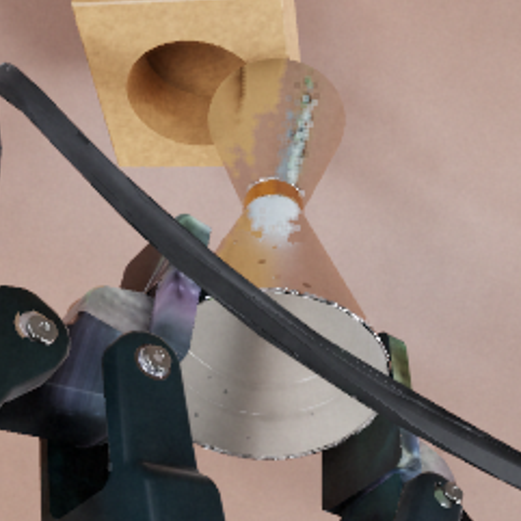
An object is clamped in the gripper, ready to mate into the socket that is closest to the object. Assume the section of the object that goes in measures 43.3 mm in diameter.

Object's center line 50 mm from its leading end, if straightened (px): (266, 245)
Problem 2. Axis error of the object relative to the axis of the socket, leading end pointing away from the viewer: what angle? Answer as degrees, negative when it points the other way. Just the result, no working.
16.6
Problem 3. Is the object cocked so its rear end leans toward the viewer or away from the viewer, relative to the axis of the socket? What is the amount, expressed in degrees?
Toward, 16.6°
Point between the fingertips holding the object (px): (269, 298)
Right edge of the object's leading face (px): (344, 130)
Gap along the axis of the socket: 7 mm
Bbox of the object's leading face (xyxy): [208, 57, 345, 180]
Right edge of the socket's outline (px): (263, 105)
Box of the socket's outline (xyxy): [126, 40, 263, 145]
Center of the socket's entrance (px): (194, 96)
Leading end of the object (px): (276, 121)
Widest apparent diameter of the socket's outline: 138 px
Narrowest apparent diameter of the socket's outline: 103 px
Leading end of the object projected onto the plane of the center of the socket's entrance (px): (277, 106)
